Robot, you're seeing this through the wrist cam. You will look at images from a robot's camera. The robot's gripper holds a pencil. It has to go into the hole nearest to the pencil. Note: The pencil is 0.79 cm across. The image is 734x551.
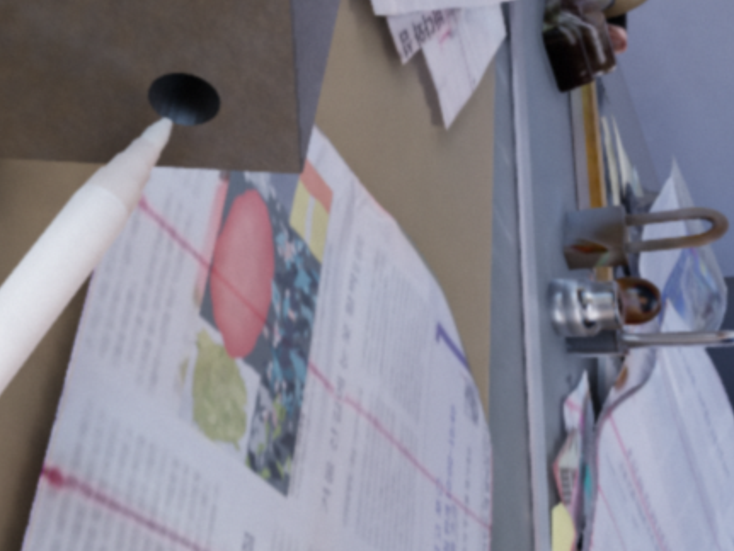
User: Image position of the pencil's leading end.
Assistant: [168, 120]
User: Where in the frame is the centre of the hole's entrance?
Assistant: [183, 100]
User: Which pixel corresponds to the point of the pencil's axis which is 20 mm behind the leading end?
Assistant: [91, 220]
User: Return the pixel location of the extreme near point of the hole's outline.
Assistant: [192, 74]
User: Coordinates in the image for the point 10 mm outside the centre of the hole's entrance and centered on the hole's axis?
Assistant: [165, 153]
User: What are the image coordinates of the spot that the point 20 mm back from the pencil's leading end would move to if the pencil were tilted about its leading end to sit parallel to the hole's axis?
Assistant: [130, 232]
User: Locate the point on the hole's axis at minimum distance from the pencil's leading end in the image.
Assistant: [180, 110]
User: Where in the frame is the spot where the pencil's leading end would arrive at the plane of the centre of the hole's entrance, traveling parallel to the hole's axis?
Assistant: [171, 110]
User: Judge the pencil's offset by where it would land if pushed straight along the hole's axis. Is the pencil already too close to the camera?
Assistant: No
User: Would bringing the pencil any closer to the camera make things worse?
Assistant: No
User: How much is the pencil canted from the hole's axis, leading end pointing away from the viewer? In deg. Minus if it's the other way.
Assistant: -4
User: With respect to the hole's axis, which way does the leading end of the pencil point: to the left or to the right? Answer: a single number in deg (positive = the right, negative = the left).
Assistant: 15
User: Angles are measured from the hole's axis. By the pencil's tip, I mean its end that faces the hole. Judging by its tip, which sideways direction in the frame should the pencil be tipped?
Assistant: Left
